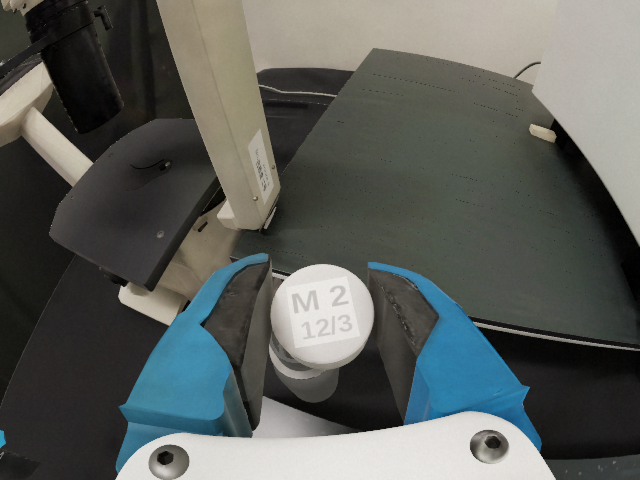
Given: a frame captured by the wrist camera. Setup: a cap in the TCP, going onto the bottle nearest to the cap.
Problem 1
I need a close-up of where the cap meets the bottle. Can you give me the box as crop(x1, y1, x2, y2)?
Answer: crop(220, 220, 450, 450)
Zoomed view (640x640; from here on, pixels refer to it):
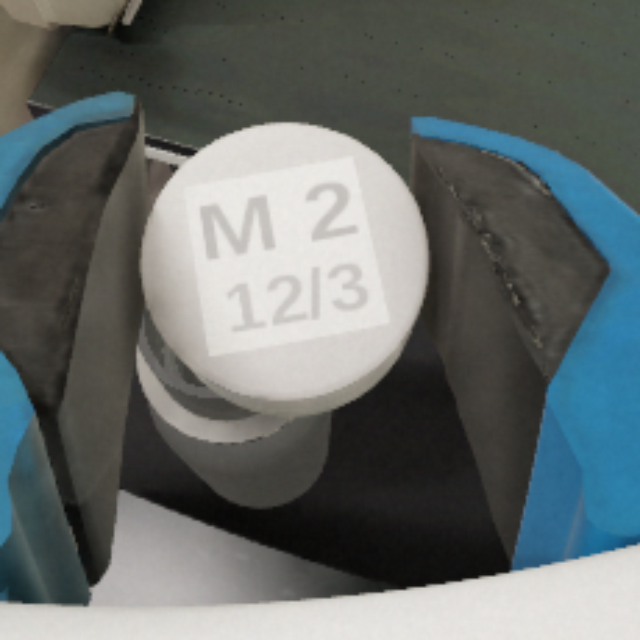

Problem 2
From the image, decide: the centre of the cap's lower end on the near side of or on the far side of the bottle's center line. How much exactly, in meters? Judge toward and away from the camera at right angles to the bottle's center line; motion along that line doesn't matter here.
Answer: 0.0112 m to the near side

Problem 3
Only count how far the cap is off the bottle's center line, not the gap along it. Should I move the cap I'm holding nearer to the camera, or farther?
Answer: I should move it farther.

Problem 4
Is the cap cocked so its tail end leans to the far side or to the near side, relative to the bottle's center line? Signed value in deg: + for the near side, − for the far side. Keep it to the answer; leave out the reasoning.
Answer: 9

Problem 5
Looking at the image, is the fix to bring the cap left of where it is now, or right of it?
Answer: The fix is to bring it left.

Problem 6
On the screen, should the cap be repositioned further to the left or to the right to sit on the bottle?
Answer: It should be repositioned further to the left.

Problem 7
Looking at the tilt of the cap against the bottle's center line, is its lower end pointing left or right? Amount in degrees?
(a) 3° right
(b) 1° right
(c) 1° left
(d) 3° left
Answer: a

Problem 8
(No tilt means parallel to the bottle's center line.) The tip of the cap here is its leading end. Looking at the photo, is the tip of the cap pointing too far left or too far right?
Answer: It's pointing too far right.

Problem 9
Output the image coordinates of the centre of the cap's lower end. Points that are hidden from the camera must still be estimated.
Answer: (290, 292)

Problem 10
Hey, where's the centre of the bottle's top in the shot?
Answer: (215, 318)

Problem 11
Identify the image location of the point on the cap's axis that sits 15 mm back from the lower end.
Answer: (287, 273)

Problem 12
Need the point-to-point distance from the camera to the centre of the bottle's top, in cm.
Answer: 17.5 cm

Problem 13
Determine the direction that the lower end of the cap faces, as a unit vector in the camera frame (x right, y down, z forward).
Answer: [0.05, 0.46, 0.88]

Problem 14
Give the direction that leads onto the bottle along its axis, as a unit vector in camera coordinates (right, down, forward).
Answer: [0.04, 0.60, 0.80]

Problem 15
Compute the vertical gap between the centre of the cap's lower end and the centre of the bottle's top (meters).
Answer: 0.0363

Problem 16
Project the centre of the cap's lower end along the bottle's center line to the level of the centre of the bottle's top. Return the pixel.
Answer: (295, 352)

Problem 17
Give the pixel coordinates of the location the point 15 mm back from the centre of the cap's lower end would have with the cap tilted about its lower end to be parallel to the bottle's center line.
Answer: (288, 258)
